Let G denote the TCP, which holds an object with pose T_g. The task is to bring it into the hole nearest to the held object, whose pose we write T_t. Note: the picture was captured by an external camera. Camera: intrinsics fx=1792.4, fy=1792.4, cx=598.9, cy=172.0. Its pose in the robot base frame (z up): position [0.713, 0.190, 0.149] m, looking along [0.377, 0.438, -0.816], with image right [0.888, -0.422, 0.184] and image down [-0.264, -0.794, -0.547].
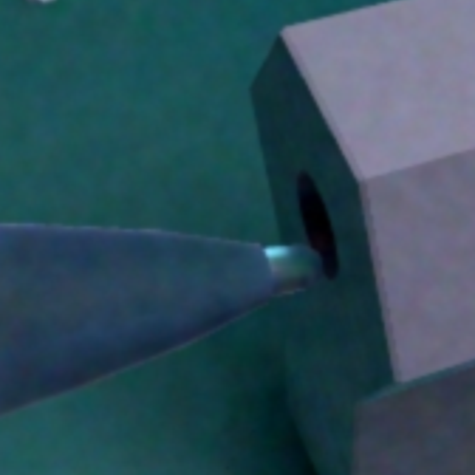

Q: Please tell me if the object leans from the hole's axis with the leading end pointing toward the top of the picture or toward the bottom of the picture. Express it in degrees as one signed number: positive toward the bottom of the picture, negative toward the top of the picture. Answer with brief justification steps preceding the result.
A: Leading end at [317, 263]
20 mm back along its center line: [105, 304]
If it were straight, that would be at [105, 327]
The difference has a component of 21.5 px toward the top of the picture
At about 11.32 px/mm, that's 21.5 / 11.32 = 1.9 mm
Its rear end leans asin(1.9 / 20) = 5° that way, so its leading end points toward the bottom of the picture
Final answer: 5
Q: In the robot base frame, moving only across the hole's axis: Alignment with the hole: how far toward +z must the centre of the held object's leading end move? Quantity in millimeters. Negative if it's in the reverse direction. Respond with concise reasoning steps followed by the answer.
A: Move toward the bottom of the picture ≈ -3.5 mm, along [0.00, -0.88, -0.48]
Move further from the camera ≈ 6.8 mm, along [0.00, 0.48, -0.88]
z: -3.5 × -0.48 + 6.8 × -0.88 = -4.3 mm
Final answer: -4.3
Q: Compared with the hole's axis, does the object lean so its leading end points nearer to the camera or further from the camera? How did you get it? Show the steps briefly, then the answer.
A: If it were straight, the object would be seen about 77° from end-on
It's seen about 69° from end-on
Its rear end leans 77 - 69 = 8° nearer to the camera, so its leading end points further from the camera
Final answer: further
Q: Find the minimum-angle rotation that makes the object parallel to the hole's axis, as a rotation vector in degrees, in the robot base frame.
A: [0, -10, 1]
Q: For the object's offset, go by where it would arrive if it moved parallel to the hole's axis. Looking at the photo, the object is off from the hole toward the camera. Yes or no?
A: Yes
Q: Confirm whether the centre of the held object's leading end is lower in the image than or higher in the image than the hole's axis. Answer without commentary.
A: lower
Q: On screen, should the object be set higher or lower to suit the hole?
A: higher
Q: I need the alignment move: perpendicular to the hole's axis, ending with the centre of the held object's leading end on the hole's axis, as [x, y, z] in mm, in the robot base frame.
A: [0.0, 6.3, -4.4]
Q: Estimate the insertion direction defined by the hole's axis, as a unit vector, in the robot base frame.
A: [1.00, 0.00, 0.00]
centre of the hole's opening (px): [317, 226]
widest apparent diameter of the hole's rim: 116 px
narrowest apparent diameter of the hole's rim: 27 px
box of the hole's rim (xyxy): [297, 170, 338, 281]
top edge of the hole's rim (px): [300, 169]
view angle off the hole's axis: 77°
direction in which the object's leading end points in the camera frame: [0.85, -0.15, 0.50]
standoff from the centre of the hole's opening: 2.6 mm
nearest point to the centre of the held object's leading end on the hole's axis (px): [292, 233]
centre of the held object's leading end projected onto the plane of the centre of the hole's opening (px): [343, 256]
